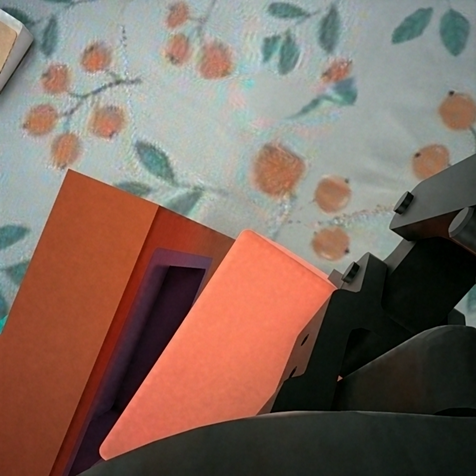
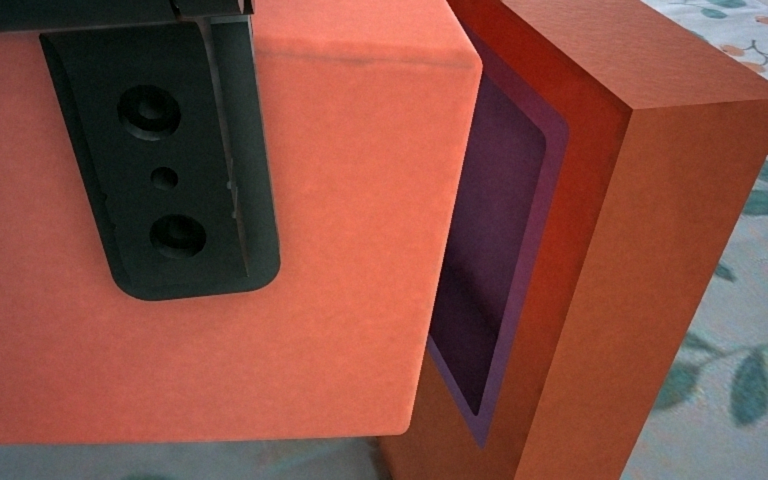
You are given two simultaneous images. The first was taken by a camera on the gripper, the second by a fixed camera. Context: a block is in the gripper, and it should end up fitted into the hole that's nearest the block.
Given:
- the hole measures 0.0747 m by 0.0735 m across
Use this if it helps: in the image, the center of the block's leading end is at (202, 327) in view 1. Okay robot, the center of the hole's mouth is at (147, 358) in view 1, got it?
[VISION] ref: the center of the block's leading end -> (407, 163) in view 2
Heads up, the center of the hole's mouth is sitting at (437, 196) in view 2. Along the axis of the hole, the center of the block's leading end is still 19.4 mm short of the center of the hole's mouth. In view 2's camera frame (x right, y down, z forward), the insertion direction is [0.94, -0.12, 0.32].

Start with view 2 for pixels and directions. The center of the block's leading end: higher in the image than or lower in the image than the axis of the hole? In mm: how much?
7.5 mm higher

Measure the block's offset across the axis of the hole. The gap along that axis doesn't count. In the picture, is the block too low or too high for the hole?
It's too high in the picture.

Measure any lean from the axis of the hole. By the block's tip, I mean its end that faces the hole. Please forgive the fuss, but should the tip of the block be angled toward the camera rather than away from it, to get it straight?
No

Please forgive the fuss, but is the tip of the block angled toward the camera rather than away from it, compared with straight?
Yes

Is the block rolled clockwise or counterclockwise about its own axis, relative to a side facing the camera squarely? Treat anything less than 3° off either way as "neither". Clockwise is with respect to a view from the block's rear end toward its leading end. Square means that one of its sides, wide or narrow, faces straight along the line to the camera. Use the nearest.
Clockwise

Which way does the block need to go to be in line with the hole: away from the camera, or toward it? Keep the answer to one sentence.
It needs to go away from the camera.

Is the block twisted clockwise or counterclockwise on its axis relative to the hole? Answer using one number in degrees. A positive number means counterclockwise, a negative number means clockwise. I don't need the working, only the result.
1

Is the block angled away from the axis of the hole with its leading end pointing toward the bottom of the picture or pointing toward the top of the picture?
Down

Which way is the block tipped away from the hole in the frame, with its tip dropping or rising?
dropping
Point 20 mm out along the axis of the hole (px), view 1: (195, 381)
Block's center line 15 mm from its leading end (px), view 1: (240, 354)
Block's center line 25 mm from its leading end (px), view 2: (271, 157)
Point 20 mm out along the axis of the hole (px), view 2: (356, 205)
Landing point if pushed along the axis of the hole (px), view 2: (501, 154)
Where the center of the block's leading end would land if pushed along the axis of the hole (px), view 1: (149, 303)

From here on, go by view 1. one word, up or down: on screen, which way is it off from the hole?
up
